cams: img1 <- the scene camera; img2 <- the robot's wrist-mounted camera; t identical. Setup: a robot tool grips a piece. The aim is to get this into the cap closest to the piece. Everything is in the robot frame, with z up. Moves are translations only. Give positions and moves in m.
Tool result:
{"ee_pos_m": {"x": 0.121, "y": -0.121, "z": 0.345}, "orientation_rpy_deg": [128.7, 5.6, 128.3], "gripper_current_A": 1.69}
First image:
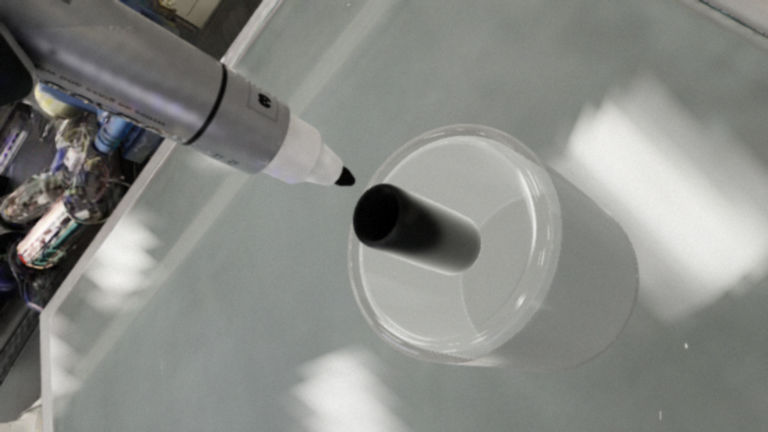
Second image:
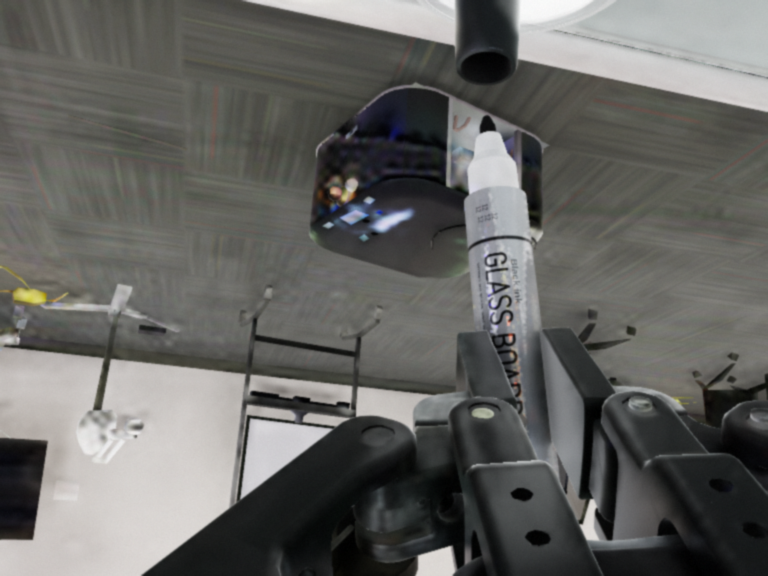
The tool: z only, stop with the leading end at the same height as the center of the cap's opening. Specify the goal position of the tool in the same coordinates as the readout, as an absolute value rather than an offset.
{"x": 0.121, "y": -0.121, "z": 0.333}
